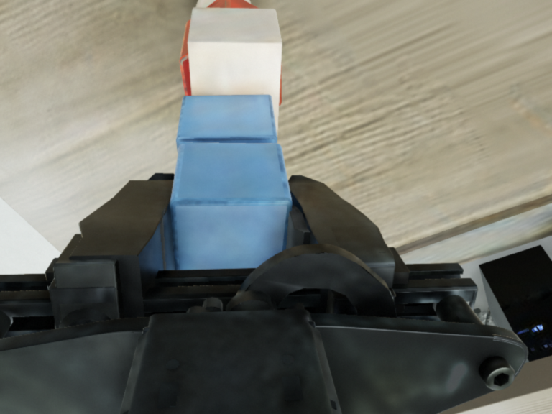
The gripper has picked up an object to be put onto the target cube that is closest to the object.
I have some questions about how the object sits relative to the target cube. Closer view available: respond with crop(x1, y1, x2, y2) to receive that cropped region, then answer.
crop(110, 90, 300, 280)
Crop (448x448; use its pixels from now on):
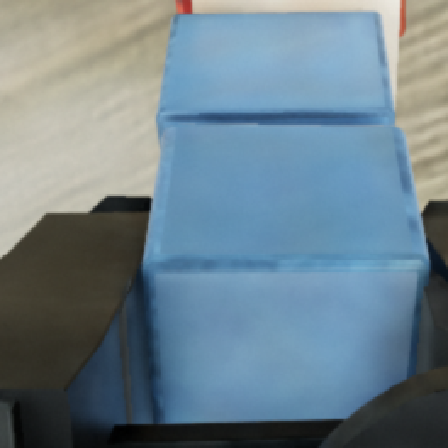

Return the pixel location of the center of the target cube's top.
[279, 209]

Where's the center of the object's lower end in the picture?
[284, 227]

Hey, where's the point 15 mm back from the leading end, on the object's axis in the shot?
[285, 298]

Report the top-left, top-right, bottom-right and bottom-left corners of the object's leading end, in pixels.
[162, 117], [406, 122], [389, 321], [173, 321]

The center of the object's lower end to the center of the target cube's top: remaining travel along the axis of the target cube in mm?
4.8 mm

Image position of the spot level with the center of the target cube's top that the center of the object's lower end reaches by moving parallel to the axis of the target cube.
[284, 204]

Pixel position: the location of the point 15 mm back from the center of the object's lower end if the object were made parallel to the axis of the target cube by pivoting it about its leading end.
[284, 305]

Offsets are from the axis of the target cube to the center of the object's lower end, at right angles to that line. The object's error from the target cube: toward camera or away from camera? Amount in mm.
Toward camera, 0.9 mm.

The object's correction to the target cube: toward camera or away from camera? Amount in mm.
Away from camera, 0.9 mm.

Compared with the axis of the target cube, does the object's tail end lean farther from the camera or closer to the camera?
closer

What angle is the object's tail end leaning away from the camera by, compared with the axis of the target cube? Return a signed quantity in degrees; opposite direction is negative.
-4

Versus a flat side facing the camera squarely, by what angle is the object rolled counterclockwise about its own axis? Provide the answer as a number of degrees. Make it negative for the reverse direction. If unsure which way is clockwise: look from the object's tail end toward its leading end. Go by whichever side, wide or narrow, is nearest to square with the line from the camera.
-1

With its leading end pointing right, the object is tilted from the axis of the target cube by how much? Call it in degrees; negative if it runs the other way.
0

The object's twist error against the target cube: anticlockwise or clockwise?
The twist error is clockwise.
